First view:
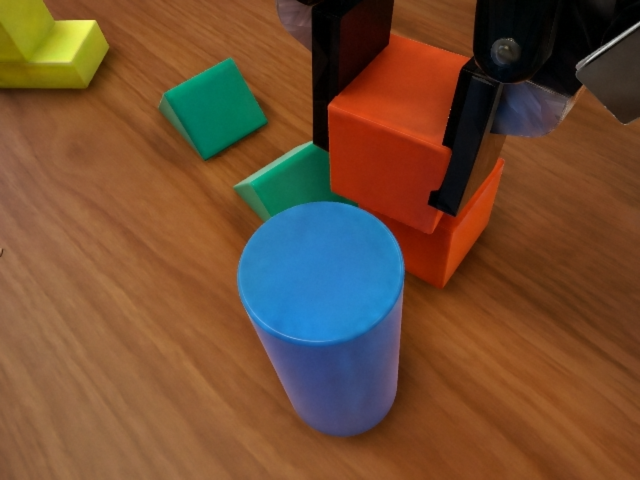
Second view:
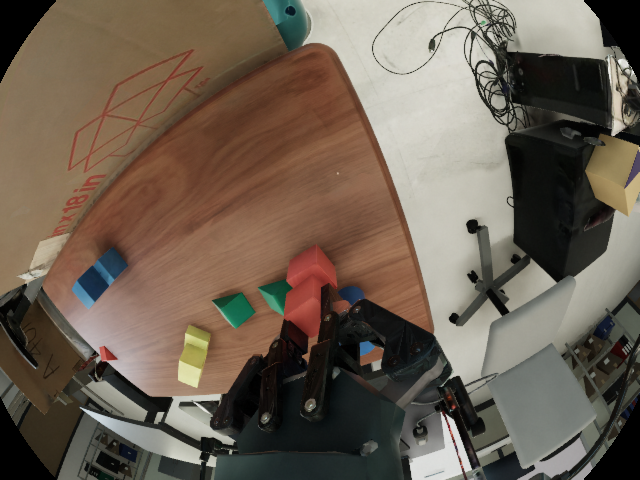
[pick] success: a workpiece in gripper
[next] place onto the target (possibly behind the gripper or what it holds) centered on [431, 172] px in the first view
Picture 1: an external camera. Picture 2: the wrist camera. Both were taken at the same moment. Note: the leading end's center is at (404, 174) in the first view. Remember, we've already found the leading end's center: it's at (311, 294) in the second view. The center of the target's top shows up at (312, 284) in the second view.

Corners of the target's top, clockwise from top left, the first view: (413, 119), (507, 158), (452, 234), (355, 185)
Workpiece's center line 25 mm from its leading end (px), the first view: (414, 102)
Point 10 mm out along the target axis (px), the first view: (434, 146)
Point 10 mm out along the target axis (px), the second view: (311, 293)
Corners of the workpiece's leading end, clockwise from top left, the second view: (285, 293), (312, 272), (337, 295), (311, 313)
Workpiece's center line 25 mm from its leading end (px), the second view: (312, 315)
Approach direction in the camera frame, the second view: [-0.02, -0.46, 0.89]
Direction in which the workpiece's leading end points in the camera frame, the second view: [-0.05, -0.42, 0.91]
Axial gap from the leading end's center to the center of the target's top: 2.3 mm
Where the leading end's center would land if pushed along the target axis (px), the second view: (311, 292)
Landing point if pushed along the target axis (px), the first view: (403, 180)

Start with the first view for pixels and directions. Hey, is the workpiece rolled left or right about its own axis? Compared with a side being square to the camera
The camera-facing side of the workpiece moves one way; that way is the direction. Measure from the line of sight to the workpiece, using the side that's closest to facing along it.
Left

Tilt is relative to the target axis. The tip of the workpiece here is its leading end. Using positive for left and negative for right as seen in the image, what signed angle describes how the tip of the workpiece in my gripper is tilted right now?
3.6°

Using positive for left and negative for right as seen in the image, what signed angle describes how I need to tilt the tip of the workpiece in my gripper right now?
-3.6°

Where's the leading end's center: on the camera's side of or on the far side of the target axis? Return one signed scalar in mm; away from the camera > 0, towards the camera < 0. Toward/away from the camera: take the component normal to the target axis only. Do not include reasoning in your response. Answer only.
-3.4

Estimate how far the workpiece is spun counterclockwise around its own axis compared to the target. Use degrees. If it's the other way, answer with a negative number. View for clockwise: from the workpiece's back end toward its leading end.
6.3

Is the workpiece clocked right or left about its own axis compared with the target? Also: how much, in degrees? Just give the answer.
Right, 6.3°

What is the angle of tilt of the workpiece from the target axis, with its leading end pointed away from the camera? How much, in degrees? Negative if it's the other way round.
0.2

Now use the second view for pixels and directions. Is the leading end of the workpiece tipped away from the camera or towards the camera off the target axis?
Away

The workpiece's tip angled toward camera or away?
away
